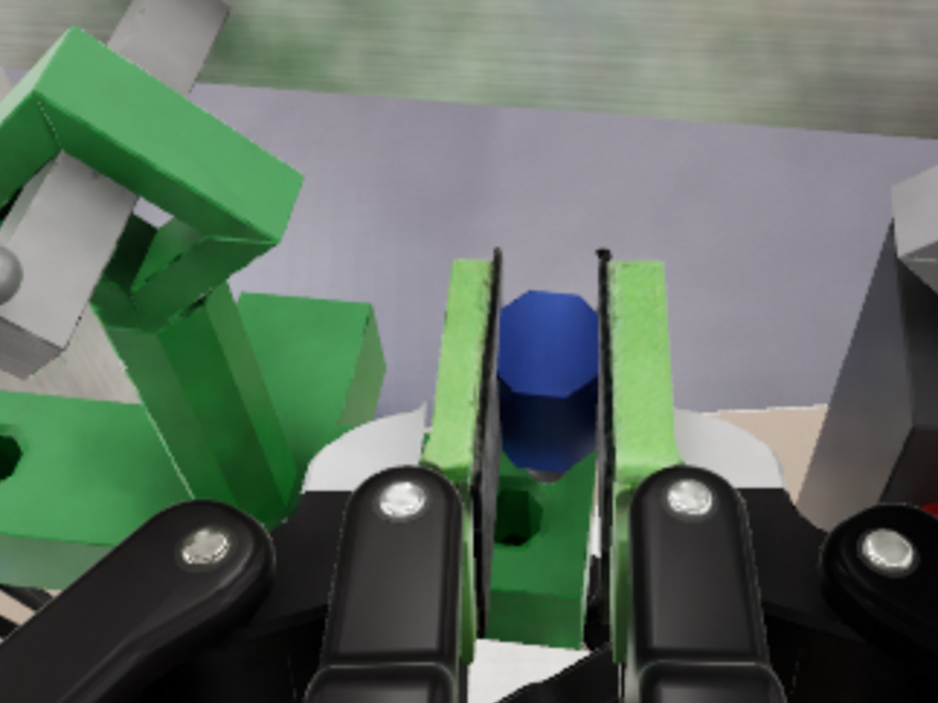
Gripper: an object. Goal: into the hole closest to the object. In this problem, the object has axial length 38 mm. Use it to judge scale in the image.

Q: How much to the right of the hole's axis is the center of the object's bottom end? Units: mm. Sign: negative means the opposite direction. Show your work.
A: Lower end at (547, 473), hole at (512, 512)
Gap along the axis ≈ 3.3 mm
Pushed straight in, it lands at (547, 483)
Its miss has a component of 37.0 px to the right
Scale that way ≈ 6.5 px/mm
Offset = 37.0 / 6.5 = 5.7 mm
Answer: 5.7
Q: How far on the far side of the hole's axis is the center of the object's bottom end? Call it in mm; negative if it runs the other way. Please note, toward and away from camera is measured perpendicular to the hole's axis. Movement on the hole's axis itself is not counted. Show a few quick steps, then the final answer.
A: Lower end at (547, 473), hole at (512, 512)
Gap along the axis ≈ 3.3 mm
Pushed straight in, it lands at (547, 483)
Its miss has a component of 26.0 px further from the camera
Scale that way ≈ 6.07 px/mm
Offset = 26.0 / 6.07 = 4.3 mm
Answer: 4.3
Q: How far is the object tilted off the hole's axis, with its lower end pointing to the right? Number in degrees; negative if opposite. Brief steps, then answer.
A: Lower end at (547, 473)
30 mm back along its center line: (547, 373)
If it were straight, that would be at (543, 366)
The difference has a component of 3.7 px to the right
At about 7.48 px/mm, that's 3.7 / 7.48 = 0.5 mm
Its top leans asin(0.5 / 30) = 1° that way, so its lower end points to the left
Answer: -1
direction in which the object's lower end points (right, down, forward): [-0.01, 0.66, 0.75]
